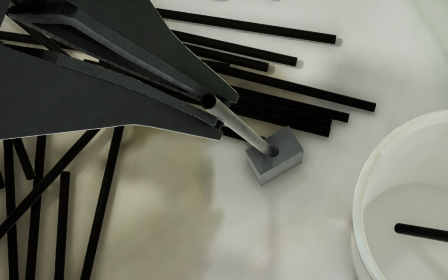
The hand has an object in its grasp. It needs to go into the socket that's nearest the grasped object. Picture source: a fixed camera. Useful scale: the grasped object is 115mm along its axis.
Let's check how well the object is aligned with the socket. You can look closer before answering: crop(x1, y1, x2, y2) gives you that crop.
crop(210, 80, 310, 180)
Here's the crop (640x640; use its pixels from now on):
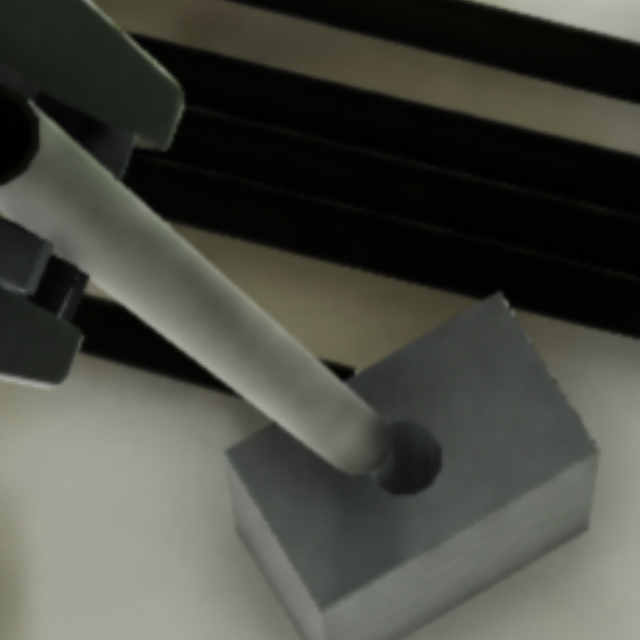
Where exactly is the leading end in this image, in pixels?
(358, 442)
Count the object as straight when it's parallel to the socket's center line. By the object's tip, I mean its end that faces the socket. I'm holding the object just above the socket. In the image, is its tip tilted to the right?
Yes
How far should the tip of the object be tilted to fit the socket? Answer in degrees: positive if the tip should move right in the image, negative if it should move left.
-7°
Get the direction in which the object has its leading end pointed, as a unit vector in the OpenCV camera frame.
[0.18, 0.12, 0.98]
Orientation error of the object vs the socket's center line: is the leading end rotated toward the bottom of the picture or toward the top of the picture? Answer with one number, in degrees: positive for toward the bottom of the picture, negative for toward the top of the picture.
-8
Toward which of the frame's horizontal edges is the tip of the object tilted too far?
Toward the top edge
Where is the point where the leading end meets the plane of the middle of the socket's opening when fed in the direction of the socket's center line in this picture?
(358, 451)
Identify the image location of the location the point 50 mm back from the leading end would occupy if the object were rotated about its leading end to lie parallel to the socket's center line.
(349, 212)
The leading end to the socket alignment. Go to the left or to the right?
right
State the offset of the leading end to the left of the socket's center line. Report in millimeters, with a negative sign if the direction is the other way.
3
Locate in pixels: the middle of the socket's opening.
(403, 458)
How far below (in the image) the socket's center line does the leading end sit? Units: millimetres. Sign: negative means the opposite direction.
-1
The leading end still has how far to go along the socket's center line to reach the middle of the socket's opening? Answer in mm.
Hard to tell from nearly end-on: about 0 to 26 mm. A look from the side would help.
